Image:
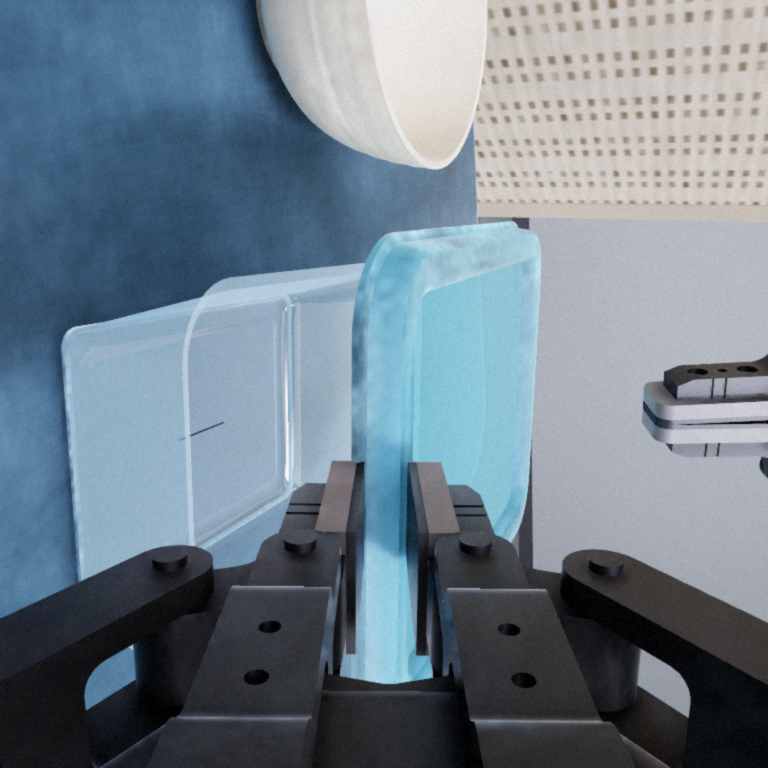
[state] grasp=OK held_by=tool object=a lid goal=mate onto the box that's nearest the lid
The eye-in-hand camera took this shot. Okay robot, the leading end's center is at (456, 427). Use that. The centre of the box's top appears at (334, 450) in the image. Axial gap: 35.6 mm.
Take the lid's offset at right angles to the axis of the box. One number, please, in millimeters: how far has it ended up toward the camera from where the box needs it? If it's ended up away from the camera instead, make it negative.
-4.1 mm
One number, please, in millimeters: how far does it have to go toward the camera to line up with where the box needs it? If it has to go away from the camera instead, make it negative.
+4.1 mm
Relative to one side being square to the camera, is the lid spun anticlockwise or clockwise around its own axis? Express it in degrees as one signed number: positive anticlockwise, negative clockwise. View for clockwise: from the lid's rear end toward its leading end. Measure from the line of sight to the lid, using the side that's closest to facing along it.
17
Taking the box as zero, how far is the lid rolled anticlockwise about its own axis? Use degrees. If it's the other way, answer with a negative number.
1
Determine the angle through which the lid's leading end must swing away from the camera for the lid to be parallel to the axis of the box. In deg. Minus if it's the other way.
1
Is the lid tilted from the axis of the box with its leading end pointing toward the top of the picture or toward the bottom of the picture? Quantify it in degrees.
0°
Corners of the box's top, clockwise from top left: (174, 281), (423, 255), (415, 536), (194, 759)
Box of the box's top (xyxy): [174, 255, 423, 759]
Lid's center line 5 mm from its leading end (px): (472, 429)
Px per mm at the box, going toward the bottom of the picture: 3.3
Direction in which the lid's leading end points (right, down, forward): [-0.93, -0.10, 0.37]
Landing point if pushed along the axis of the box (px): (346, 413)
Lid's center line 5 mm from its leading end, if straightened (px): (472, 429)
